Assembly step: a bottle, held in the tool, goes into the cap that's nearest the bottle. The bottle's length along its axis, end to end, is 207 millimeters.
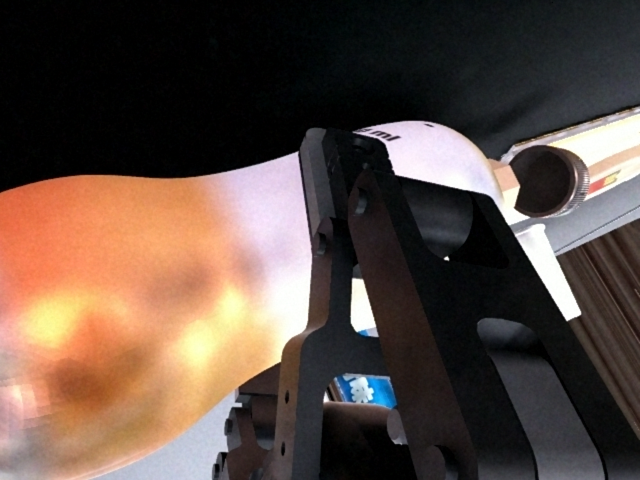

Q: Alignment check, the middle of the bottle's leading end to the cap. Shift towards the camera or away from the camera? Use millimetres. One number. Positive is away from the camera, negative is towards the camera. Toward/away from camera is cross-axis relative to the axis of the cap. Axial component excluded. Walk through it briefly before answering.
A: Leading end at (493, 187), cap at (537, 181)
Gap along the axis ≈ 6.4 mm
Pushed straight in, it lands at (499, 187)
Its miss has a component of 36.8 px away from the camera
Scale that way ≈ 2.24 px/mm
Offset = 36.8 / 2.24 = 16.4 mm
Answer: -16.4
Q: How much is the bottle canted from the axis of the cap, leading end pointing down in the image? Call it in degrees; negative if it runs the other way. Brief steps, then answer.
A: Leading end at (493, 187)
50 mm back along its center line: (420, 210)
If it were straight, that would be at (430, 183)
The difference has a component of 27.5 px down in the image
At about 2.69 px/mm, that's 27.5 / 2.69 = 10.2 mm
Its back end leans asin(10.2 / 50) = 12° that way, so its leading end points up in the image
Answer: -12
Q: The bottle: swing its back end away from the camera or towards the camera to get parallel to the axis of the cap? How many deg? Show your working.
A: Leading end at (493, 187)
50 mm back along its center line: (420, 210)
If it were straight, that would be at (430, 183)
The difference has a component of 8.7 px away from the camera
At about 2.28 px/mm, that's 8.7 / 2.28 = 3.8 mm
Its back end leans asin(3.8 / 50) = 4° that way, so its leading end points towards the camera
Answer: Towards, 4 degrees
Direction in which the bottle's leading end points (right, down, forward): [0.75, -0.23, 0.62]
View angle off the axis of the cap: 22 degrees
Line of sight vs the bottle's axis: 33 degrees
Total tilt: 13 degrees
